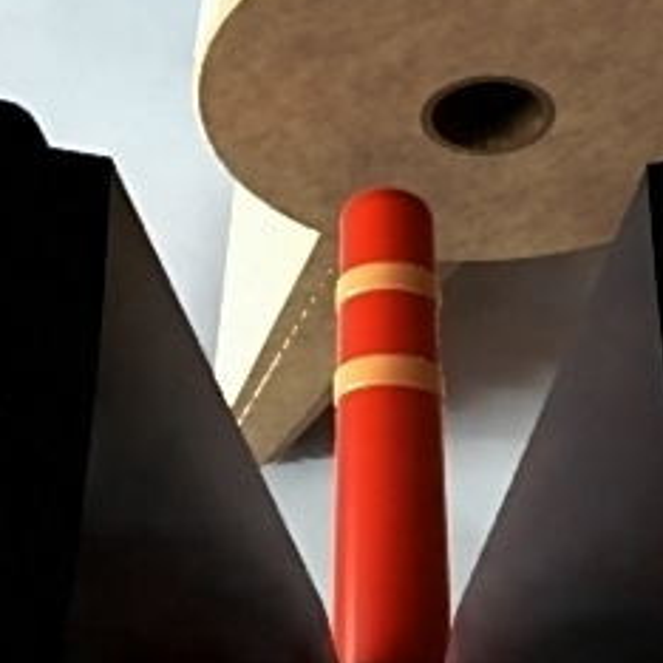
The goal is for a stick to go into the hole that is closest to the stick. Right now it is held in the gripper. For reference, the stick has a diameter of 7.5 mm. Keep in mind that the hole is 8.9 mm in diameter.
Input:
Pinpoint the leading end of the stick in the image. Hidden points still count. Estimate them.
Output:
(387, 204)

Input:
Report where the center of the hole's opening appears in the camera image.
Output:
(487, 117)

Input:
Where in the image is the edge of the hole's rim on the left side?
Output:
(430, 119)

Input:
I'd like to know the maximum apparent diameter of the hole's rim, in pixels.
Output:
115

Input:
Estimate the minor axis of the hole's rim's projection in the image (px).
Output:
68

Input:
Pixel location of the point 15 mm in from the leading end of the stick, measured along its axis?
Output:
(389, 395)

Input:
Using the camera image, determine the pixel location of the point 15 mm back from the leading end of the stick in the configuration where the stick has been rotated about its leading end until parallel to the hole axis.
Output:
(388, 394)

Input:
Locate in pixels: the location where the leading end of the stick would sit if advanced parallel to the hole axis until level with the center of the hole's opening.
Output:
(386, 144)

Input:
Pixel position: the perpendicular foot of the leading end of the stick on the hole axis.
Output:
(493, 179)

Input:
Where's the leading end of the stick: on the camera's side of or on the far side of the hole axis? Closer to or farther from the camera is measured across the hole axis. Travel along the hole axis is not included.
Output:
far side

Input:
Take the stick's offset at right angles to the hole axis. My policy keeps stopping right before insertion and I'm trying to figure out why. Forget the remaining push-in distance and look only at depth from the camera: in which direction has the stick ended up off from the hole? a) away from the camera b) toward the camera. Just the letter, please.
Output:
a

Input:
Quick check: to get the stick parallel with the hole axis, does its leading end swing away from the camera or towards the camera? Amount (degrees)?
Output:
1° away

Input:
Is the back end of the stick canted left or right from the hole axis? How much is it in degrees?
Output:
0°
